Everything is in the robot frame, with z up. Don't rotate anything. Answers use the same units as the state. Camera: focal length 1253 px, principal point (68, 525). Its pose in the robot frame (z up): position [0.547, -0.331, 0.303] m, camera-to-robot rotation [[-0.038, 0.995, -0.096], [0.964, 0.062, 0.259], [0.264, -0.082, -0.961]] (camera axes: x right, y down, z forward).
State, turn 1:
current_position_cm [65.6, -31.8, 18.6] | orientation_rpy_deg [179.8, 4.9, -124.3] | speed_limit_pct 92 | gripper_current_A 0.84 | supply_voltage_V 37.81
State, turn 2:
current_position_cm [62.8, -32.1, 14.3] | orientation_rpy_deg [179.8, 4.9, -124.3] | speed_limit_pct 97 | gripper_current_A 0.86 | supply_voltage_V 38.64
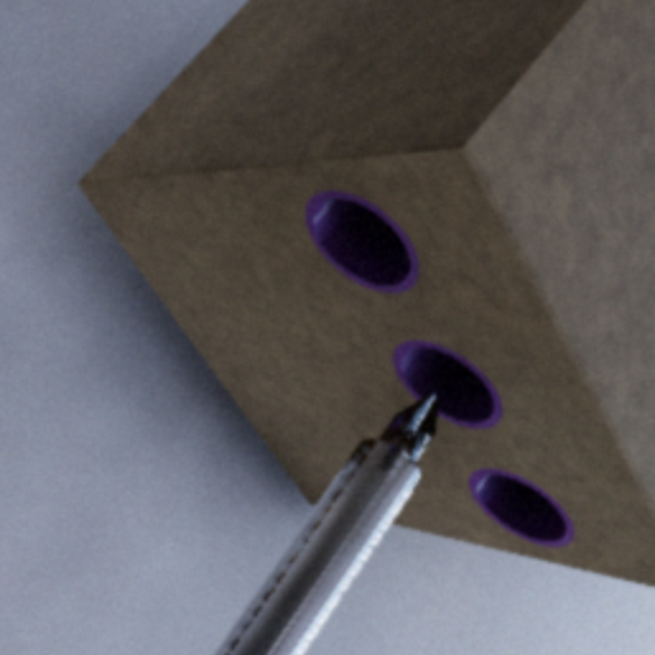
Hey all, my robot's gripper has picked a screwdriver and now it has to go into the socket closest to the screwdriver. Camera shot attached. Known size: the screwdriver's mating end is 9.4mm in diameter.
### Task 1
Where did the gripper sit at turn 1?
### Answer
[65.6, -31.8, 18.6]
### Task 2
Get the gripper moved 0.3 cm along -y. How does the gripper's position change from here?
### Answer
[0.0, -0.3, 0.0]
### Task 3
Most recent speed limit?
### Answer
97%
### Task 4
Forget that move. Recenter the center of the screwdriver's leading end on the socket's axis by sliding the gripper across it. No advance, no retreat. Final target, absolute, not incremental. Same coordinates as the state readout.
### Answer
[62.9, -31.9, 13.8]
